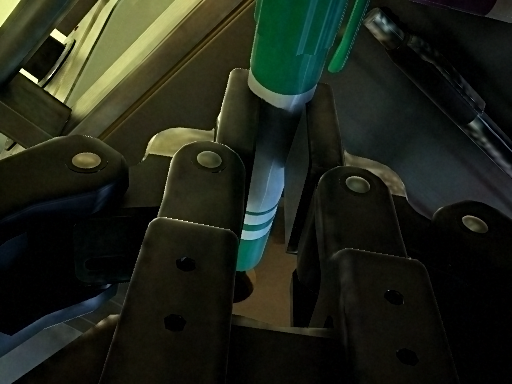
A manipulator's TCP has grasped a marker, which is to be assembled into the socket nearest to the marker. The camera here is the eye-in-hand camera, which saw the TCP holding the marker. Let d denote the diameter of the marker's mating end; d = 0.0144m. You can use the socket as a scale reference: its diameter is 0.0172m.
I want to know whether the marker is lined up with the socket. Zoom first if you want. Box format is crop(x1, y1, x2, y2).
crop(140, 180, 330, 370)
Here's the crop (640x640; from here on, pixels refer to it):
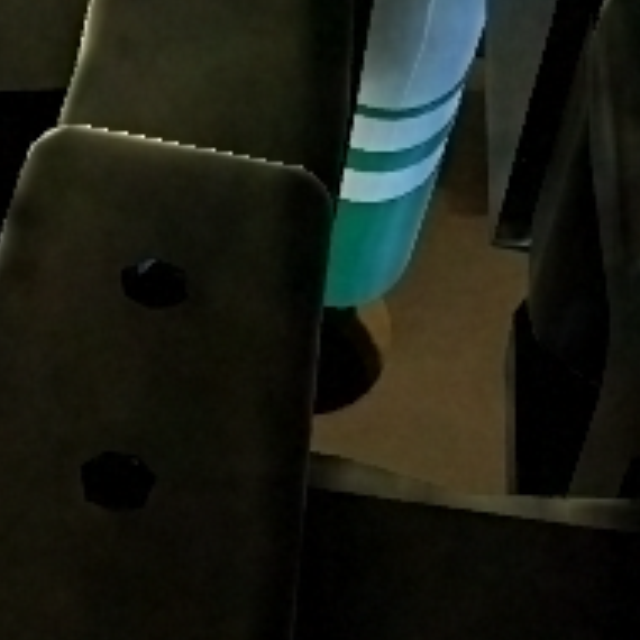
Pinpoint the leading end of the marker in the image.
[335, 238]
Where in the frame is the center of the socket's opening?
[306, 331]
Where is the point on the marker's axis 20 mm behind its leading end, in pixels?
[360, 138]
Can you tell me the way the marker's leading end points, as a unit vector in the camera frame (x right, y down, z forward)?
[-0.13, 0.52, 0.85]
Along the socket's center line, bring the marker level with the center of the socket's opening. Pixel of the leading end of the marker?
[319, 292]
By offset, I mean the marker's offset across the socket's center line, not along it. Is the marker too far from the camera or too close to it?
Too far from the camera, by 4 mm.
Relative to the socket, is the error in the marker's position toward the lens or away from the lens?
Away from the lens
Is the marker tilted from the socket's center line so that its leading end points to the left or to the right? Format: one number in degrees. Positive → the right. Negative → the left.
1
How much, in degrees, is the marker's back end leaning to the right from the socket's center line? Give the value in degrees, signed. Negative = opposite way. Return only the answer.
-1
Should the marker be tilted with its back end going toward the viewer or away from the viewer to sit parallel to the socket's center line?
toward
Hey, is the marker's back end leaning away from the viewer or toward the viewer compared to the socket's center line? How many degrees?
4° away
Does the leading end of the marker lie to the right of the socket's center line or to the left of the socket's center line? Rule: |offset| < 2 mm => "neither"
neither
